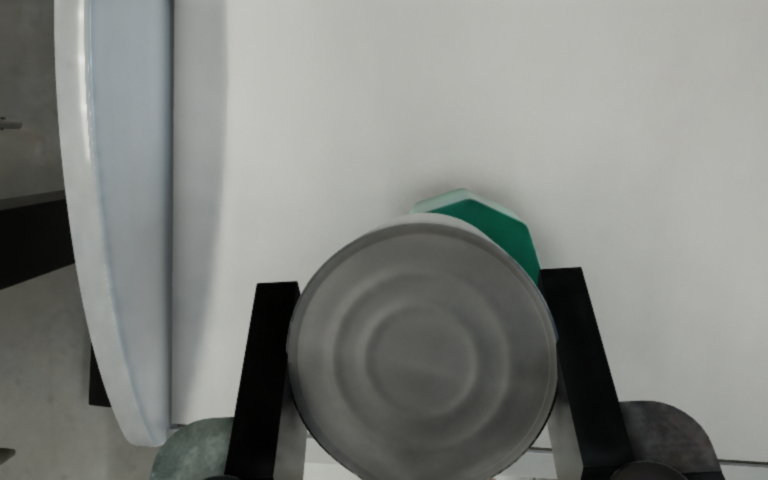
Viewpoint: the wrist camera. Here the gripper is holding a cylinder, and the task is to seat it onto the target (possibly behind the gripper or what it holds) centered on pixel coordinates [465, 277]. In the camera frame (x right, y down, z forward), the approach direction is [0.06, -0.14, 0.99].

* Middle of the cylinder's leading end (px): [426, 301]
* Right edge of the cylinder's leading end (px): [516, 303]
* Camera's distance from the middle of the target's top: 19.1 cm
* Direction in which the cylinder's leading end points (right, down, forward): [0.07, -0.07, 1.00]
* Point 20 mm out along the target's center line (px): [469, 294]
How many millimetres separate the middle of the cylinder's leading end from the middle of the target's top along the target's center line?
Unclear from nearly end-on: about 11 to 31 mm. A side view would help.
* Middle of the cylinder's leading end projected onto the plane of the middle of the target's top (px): [426, 288]
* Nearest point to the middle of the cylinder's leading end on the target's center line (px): [468, 289]
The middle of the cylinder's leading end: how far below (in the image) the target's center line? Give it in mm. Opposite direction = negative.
3.0
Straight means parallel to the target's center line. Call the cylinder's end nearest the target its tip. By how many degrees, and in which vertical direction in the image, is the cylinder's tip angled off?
4° down
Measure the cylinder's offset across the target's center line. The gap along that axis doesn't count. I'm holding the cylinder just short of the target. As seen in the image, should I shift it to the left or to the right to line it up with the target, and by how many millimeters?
To the right, 10.2 mm
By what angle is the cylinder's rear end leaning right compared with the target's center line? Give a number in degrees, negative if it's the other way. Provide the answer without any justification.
-1
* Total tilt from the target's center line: 4°
